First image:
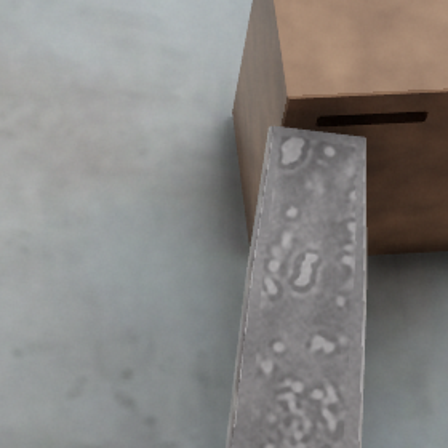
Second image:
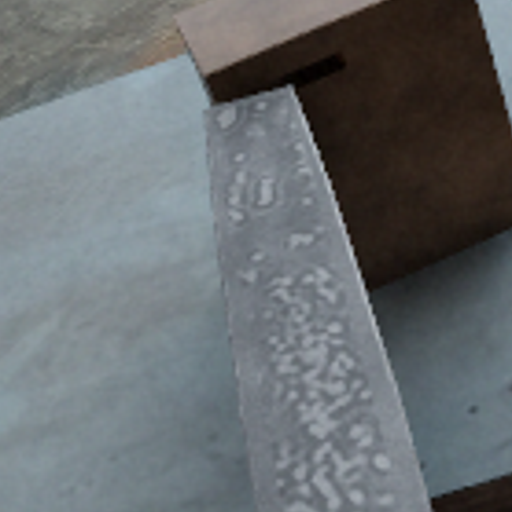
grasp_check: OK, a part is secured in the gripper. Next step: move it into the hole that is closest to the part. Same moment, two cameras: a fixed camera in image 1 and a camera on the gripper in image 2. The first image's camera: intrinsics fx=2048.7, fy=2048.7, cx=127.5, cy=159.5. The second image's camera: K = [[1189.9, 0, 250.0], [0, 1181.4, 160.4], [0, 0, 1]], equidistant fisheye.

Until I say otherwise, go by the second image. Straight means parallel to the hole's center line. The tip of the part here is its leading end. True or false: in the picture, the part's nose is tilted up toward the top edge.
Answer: True
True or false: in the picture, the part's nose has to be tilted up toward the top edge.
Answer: False
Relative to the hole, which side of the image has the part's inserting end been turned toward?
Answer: Right
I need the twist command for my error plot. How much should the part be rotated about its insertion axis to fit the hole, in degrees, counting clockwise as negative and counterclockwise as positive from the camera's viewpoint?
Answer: 4°
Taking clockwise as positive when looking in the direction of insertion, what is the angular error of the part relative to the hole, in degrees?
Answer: 4°
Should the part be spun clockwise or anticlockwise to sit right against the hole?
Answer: anticlockwise
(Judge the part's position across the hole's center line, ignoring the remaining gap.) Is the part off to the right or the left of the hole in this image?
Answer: The left
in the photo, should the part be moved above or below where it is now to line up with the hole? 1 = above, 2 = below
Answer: 1
